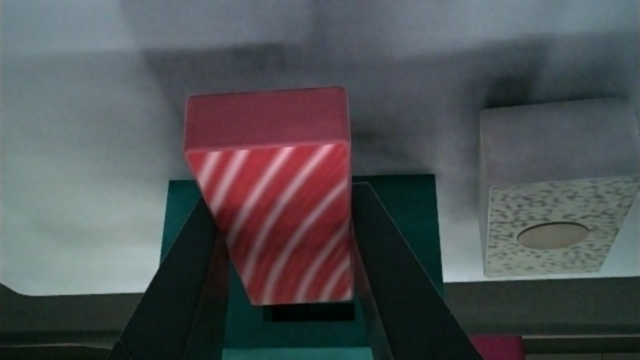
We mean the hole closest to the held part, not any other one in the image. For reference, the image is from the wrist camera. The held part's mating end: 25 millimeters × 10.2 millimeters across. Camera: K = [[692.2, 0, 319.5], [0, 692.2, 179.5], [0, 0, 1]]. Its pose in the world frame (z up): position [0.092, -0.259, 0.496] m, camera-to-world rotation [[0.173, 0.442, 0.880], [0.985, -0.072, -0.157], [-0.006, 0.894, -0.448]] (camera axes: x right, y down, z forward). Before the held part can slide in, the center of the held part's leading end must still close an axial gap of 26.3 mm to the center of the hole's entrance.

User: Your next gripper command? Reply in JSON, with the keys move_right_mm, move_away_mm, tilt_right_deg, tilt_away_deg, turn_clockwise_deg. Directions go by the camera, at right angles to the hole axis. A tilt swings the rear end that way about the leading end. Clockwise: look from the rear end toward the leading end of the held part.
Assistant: {"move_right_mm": 0.4, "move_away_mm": 3.2, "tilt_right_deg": -1, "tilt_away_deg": -1, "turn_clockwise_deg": 3}

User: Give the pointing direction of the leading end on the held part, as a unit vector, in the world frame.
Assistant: [0.99, -0.12, 0.02]

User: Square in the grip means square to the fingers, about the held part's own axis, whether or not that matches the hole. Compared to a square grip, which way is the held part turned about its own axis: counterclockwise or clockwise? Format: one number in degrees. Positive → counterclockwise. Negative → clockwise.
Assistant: -1

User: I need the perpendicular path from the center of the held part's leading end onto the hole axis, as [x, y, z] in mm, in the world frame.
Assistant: [-0.1, -0.5, -3.1]

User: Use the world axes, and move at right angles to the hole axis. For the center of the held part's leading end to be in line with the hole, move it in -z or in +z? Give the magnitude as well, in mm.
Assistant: 3 mm -z
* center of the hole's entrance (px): (308, 302)
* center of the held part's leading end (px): (302, 283)
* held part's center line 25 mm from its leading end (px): (293, 244)
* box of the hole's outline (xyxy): [262, 283, 354, 321]
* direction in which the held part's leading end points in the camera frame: [0.05, 0.47, 0.88]
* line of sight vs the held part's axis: 20°
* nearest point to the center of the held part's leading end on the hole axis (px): (300, 271)
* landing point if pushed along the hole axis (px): (310, 313)
